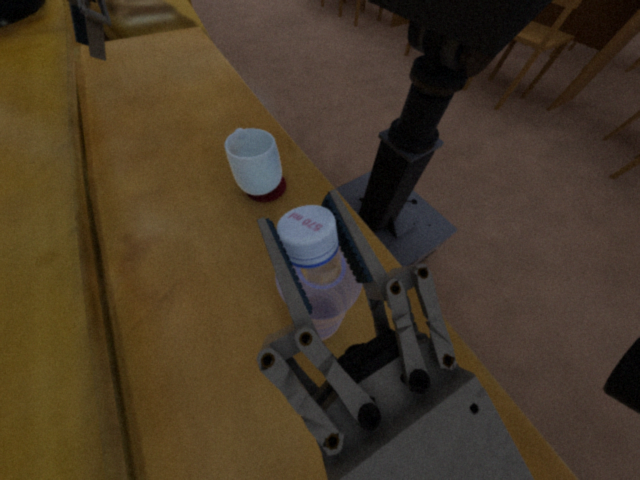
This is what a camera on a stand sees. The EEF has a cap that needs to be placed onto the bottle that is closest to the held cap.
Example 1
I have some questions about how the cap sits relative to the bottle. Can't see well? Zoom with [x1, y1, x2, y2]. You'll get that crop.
[250, 190, 360, 300]
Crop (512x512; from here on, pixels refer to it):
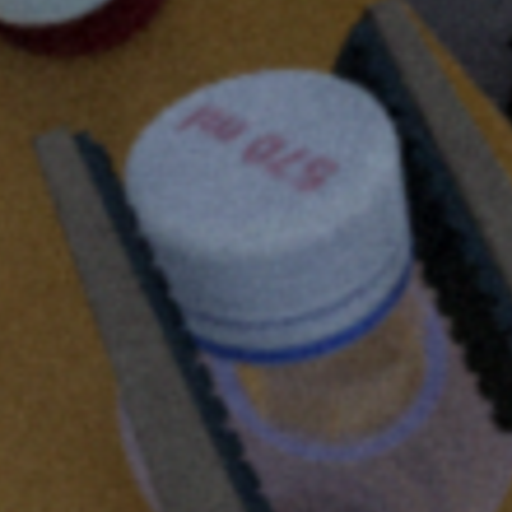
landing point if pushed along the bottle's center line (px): [287, 289]

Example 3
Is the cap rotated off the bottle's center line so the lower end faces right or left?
right

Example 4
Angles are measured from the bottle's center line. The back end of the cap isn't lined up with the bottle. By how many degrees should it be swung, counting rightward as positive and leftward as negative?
+9°
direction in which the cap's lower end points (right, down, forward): [0.15, 0.71, 0.69]
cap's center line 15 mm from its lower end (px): [265, 182]

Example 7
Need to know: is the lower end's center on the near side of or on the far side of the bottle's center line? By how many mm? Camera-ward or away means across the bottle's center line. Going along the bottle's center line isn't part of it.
3 mm to the far side

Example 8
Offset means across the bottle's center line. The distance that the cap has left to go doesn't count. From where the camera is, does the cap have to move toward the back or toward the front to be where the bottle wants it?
front
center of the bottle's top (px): [326, 306]
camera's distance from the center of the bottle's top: 13.8 cm

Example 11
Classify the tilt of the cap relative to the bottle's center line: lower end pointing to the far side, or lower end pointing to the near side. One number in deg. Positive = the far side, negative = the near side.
-17

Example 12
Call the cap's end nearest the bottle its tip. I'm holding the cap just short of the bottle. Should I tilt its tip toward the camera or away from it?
Away from the camera.
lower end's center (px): [286, 266]
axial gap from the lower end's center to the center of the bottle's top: 7 mm
